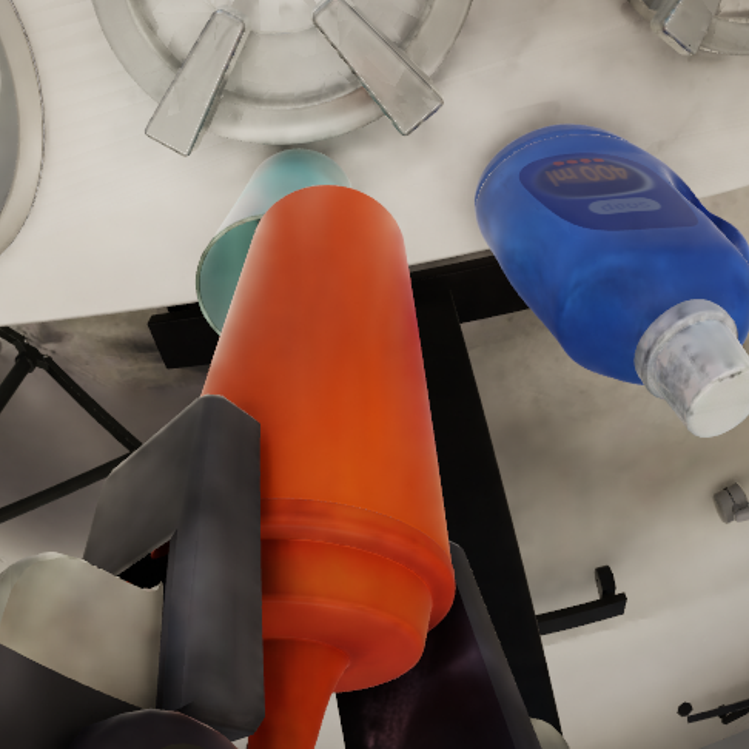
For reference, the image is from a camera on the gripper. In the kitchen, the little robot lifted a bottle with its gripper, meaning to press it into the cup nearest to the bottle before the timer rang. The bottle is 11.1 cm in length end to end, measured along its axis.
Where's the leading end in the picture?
(328, 253)

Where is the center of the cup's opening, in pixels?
(280, 293)

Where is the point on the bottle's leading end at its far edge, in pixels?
(318, 315)

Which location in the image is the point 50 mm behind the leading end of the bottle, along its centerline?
(315, 408)

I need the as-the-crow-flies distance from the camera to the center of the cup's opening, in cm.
16.6 cm

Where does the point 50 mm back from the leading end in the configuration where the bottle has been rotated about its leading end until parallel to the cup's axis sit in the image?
(317, 404)

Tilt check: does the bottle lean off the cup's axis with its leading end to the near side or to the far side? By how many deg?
Near side, 1 deg

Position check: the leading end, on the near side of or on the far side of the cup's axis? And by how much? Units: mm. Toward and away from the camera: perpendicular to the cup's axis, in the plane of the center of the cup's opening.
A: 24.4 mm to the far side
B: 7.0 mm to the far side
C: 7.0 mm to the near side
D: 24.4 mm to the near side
D

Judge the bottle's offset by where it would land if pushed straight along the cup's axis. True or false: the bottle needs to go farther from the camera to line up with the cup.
True

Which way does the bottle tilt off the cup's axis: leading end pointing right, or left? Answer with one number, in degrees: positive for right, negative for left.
0
